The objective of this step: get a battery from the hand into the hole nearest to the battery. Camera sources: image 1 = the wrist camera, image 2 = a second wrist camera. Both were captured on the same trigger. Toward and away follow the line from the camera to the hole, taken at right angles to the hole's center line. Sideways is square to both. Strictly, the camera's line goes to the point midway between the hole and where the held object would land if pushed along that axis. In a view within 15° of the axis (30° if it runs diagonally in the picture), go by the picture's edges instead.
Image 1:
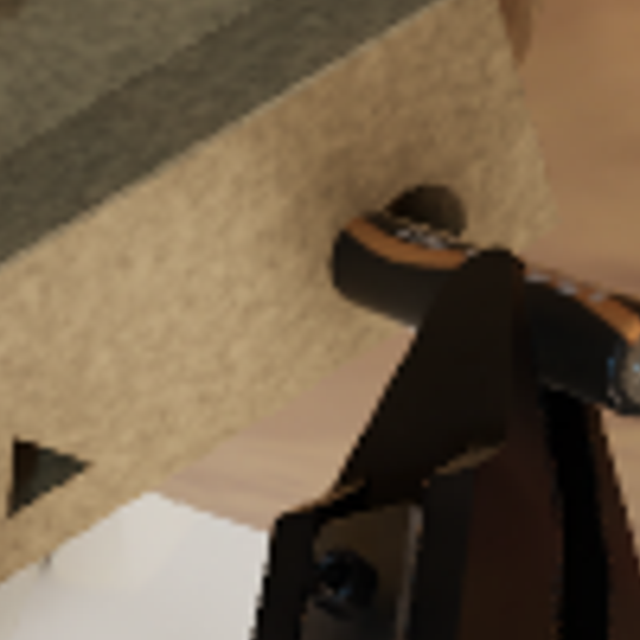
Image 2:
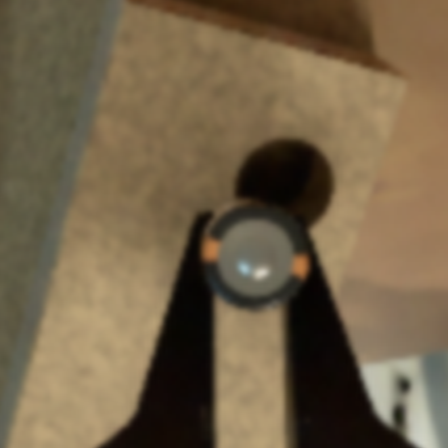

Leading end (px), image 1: x=364, y=257
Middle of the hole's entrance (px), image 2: x=284, y=188
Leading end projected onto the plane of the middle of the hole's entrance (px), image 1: x=350, y=243
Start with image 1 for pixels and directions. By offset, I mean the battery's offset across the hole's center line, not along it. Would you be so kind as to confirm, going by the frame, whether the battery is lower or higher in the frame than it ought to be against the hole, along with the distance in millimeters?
Lower, 5.6 mm
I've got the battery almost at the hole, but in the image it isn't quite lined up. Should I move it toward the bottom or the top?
top
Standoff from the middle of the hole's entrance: 2.9 mm
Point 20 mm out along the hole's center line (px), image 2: x=322, y=233
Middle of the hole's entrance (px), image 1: x=415, y=235
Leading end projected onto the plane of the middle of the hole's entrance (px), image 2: x=237, y=233
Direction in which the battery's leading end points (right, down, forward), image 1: [-0.58, -0.14, 0.80]
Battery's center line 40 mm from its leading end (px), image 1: x=626, y=355
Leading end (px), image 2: x=241, y=240
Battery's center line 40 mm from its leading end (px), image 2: x=254, y=256
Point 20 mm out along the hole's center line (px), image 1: x=516, y=331
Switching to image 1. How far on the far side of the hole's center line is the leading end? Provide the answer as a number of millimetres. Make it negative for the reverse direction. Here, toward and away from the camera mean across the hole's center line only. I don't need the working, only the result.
-6.3
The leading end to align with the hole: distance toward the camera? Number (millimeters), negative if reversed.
-6.3
